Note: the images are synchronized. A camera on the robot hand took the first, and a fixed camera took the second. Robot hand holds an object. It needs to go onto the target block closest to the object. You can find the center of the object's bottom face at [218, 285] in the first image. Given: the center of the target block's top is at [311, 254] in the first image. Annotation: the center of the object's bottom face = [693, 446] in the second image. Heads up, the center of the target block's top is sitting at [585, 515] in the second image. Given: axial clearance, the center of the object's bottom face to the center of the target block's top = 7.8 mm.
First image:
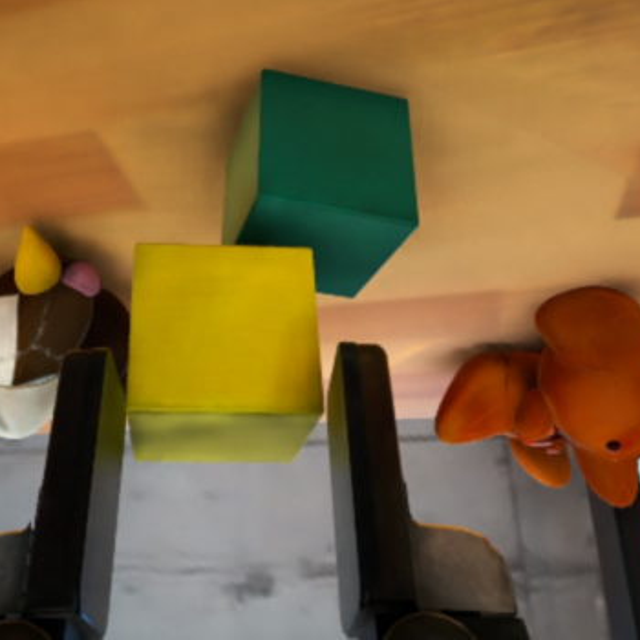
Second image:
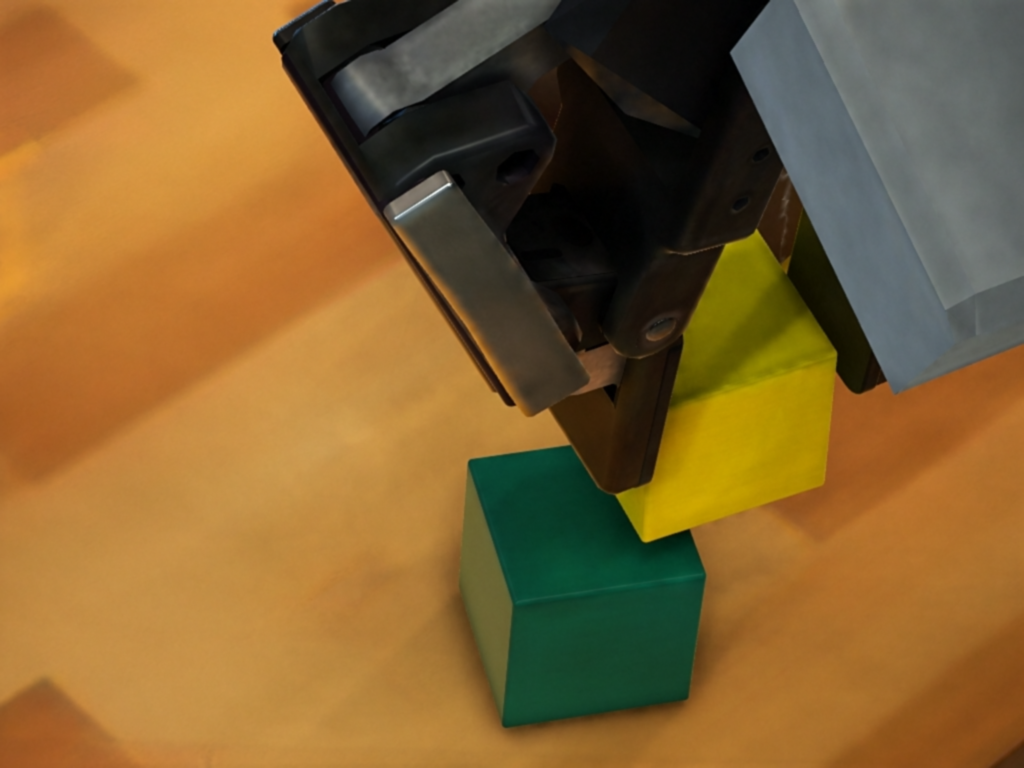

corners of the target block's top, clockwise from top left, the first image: [257, 195], [422, 225], [354, 300], [217, 278]
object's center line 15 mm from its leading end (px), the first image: [219, 362]
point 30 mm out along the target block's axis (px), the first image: [313, 407]
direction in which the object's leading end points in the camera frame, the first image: [-0.01, -0.89, 0.45]
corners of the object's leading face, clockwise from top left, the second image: [562, 407], [740, 351], [825, 486], [643, 545]
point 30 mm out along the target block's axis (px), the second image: [601, 373]
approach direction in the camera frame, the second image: [-0.06, 0.69, 0.72]
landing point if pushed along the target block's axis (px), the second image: [688, 482]
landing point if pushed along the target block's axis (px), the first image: [220, 249]

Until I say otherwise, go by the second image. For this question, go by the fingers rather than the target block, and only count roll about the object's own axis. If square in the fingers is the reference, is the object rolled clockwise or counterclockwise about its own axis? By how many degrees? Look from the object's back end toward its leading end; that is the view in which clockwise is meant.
6° clockwise

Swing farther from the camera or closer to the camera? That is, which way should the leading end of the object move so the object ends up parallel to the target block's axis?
closer

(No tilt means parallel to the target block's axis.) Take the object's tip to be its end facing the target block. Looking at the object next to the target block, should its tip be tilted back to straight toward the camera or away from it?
Its tip should be tilted back toward the camera.

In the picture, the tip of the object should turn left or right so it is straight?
left

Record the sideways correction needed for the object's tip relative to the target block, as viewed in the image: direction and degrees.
Left, 3°

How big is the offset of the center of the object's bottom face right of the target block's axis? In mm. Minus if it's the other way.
14.4

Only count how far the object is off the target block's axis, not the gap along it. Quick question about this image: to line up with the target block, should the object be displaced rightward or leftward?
It should be displaced leftward.

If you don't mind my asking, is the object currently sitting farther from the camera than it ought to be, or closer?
farther

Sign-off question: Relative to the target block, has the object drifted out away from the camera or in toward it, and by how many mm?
Out away from the camera, 9.1 mm

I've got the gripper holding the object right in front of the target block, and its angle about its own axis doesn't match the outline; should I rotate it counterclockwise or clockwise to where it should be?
Rotate it 9° clockwise.

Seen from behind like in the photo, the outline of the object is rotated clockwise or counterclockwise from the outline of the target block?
counterclockwise

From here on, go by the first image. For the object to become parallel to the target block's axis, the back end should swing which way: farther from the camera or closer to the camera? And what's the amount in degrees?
0°
